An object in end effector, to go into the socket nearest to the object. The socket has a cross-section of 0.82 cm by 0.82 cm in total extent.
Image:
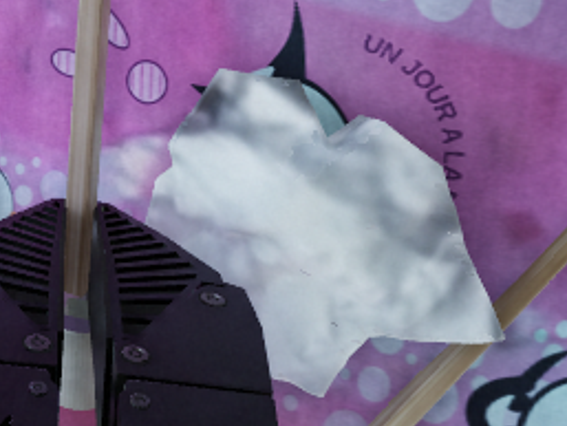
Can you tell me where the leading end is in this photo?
[75, 294]
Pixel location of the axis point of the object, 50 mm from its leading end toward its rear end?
[86, 121]
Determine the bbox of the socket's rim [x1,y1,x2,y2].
[62, 297, 96, 320]
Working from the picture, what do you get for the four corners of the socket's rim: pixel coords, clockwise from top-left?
[67, 297], [96, 302], [93, 320], [62, 314]
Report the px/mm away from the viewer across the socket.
2.3
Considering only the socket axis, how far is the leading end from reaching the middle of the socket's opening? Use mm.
2.9 mm
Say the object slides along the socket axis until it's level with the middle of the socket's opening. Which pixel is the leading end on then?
[74, 303]
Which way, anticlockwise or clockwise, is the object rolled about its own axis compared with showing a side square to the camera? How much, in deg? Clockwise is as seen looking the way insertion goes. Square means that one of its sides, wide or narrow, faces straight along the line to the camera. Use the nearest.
Hard to tell from this view: probably between 47° clockwise and 14° clockwise. A closer look or another angle would help.
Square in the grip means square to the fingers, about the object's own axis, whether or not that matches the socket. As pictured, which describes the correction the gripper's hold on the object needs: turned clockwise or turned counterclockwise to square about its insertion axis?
It needs to be turned counterclockwise.
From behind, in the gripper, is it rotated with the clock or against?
with
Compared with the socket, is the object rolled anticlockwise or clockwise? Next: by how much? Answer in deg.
Hard to tell from this view: probably between 37° clockwise and 4° clockwise. A closer look or another angle would help.
